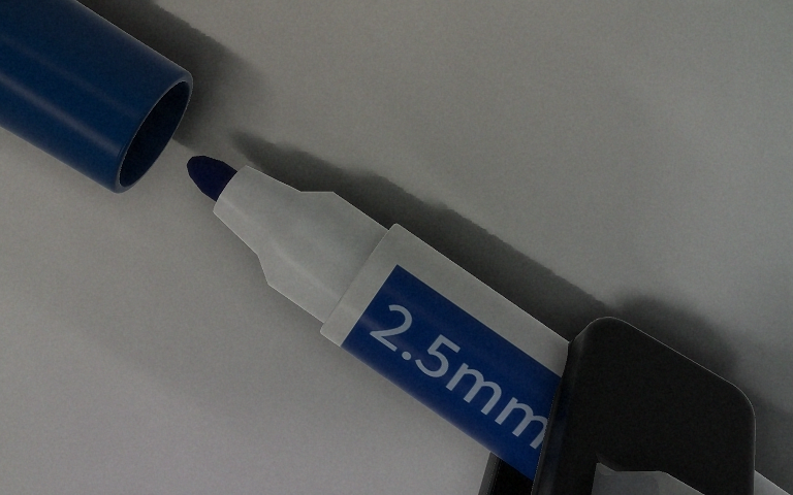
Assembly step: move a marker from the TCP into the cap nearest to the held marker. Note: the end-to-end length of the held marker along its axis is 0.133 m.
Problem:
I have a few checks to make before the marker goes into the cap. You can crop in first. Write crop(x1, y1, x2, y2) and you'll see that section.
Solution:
crop(60, 70, 380, 390)
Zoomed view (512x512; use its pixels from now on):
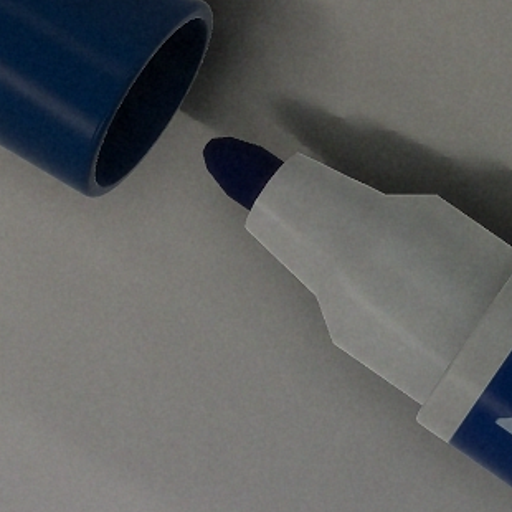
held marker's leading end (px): (205, 144)
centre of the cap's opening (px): (152, 103)
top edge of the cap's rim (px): (203, 20)
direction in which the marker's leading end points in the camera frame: [-0.82, -0.57, 0.02]
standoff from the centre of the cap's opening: 4 mm
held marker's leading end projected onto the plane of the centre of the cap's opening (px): (156, 114)
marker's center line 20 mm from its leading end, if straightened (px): (440, 286)
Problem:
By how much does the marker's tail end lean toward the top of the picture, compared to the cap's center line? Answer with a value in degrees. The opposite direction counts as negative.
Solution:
-3
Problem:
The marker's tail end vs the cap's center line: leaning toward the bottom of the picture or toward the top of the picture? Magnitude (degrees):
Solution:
down, 3 degrees
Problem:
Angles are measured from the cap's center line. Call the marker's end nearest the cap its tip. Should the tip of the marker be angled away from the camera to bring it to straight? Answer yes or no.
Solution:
no
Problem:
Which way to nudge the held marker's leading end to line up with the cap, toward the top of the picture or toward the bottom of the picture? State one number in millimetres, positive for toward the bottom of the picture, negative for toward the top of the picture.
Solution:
-1
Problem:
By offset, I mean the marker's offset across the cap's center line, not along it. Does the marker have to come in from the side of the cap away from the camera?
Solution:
Yes
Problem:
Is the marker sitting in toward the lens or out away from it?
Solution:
out
